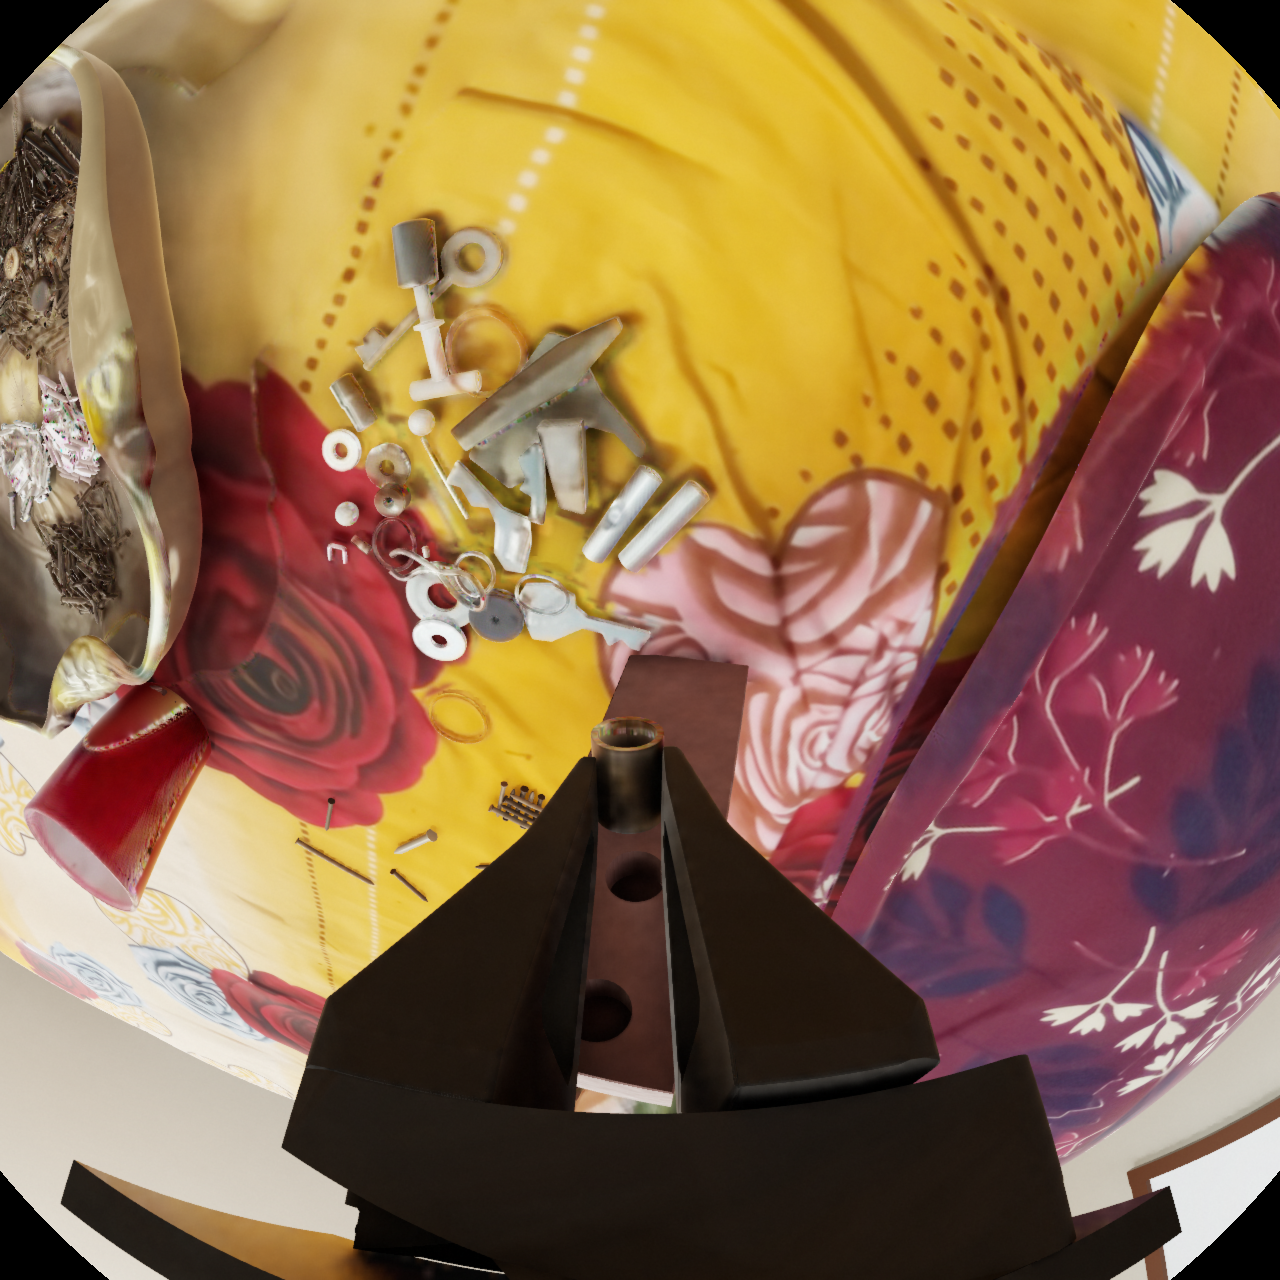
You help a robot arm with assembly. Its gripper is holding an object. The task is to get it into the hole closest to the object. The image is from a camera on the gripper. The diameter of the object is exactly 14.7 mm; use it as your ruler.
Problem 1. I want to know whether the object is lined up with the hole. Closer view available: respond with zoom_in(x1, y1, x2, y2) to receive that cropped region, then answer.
zoom_in(530, 700, 800, 970)
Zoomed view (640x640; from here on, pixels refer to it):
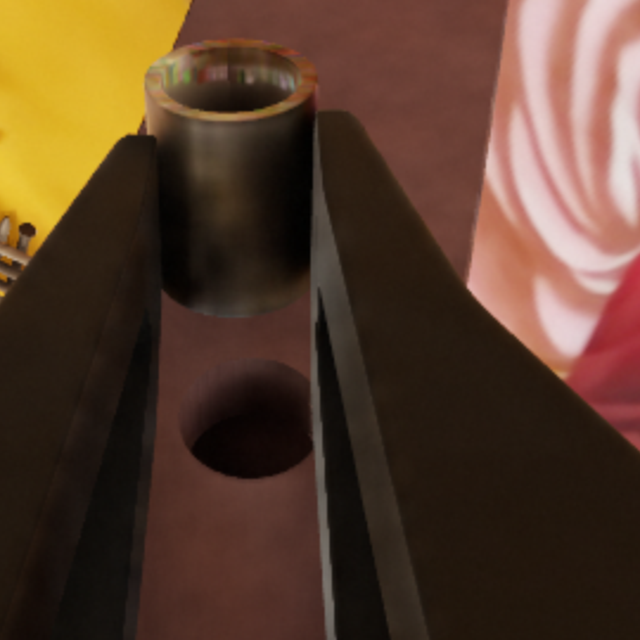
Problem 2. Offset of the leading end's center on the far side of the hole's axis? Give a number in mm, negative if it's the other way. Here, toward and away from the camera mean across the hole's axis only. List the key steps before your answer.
Leading end at [237, 268], hole at [251, 416]
Gap along the axis ≈ 30.2 mm
Pushed straight in, it lands at [246, 436]
Its miss has a component of 19.9 px closer to the camera
Scale that way ≈ 7.64 px/mm
Offset = 19.9 / 7.64 = 2.6 mm
So: -2.6
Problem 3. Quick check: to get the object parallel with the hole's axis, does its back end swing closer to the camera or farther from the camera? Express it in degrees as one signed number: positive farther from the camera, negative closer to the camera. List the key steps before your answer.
Leading end at [237, 268]
10 mm back along its center line: [234, 177]
If it were straight, that would be at [233, 197]
The difference has a component of 22.7 px farther from the camera
At about 8.51 px/mm, that's 22.7 / 8.51 = 2.7 mm
Its back end leans asin(2.7 / 10) = 16° that way, so its leading end points closer to the camera
So: -16
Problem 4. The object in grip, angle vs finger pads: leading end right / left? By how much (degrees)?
Right, 2°
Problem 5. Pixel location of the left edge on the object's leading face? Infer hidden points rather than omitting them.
[156, 270]
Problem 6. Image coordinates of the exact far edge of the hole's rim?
[248, 357]
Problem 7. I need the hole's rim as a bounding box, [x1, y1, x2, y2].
[178, 358, 324, 478]
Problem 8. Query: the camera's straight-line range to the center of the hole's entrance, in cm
15.2 cm
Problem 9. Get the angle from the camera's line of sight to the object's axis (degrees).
54°
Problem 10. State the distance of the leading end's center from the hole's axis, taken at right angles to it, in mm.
2.7 mm
